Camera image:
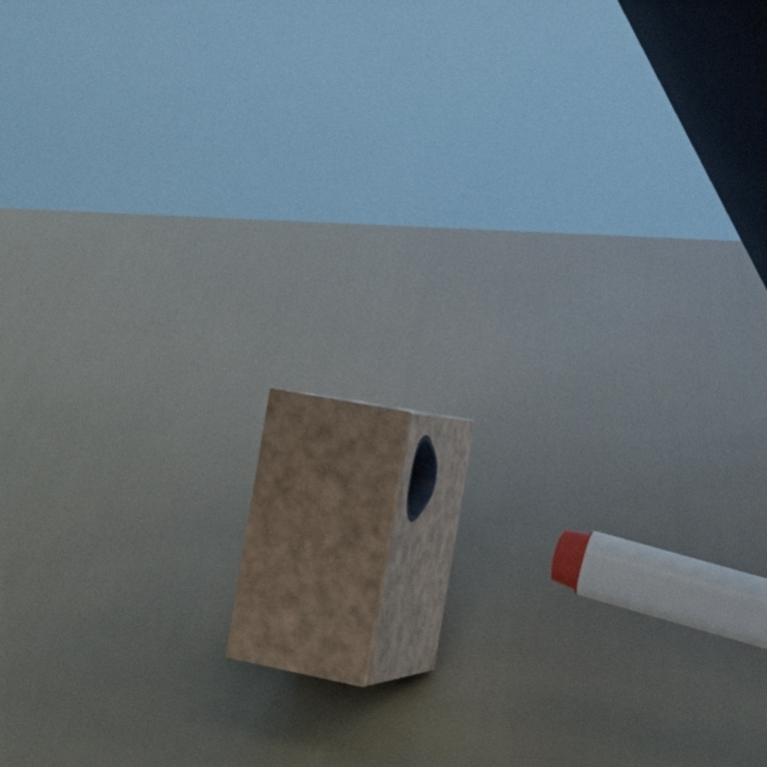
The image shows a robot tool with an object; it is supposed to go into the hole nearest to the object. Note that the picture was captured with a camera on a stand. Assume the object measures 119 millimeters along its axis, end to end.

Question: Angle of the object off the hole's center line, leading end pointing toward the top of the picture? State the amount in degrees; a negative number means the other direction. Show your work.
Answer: Leading end at (557, 554)
30 mm back along its center line: (710, 597)
If it were straight, that would be at (712, 583)
The difference has a component of 14.2 px toward the bottom of the picture
At about 5.4 px/mm, that's 14.2 / 5.4 = 2.6 mm
Its rear end leans asin(2.6 / 30) = 5° that way, so its leading end points toward the top of the picture
So: 5
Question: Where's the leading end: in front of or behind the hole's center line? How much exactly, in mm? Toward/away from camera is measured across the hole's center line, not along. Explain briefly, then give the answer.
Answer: Leading end at (557, 554), hole at (422, 478)
Gap along the axis ≈ 30.3 mm
Pushed straight in, it lands at (407, 525)
Its miss has a component of 5.4 px toward the viewer
Scale that way ≈ 1.57 px/mm
Offset = 5.4 / 1.57 = 3.4 mm
So: In front, 3.4 mm
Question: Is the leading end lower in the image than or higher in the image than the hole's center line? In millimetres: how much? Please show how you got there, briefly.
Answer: Leading end at (557, 554), hole at (422, 478)
Gap along the axis ≈ 30.3 mm
Pushed straight in, it lands at (407, 525)
Its miss has a component of 49.0 px toward the bottom of the picture
Scale that way ≈ 5.13 px/mm
Offset = 49.0 / 5.13 = 9.6 mm
So: Lower, 9.6 mm
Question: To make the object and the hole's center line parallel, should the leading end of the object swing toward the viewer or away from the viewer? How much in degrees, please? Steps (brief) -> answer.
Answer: If it were straight, the object would be seen about 76° from end-on
It's seen about 79° from end-on
Its rear end leans 79 - 76 = 3° away from the viewer, so its leading end points toward the viewer
So: Away, 3°
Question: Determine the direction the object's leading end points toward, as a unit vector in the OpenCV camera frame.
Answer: [-0.93, -0.25, 0.29]
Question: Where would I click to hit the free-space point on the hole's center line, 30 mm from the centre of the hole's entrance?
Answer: (568, 505)
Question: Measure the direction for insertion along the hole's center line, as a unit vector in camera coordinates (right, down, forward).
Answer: [-0.93, -0.16, 0.33]
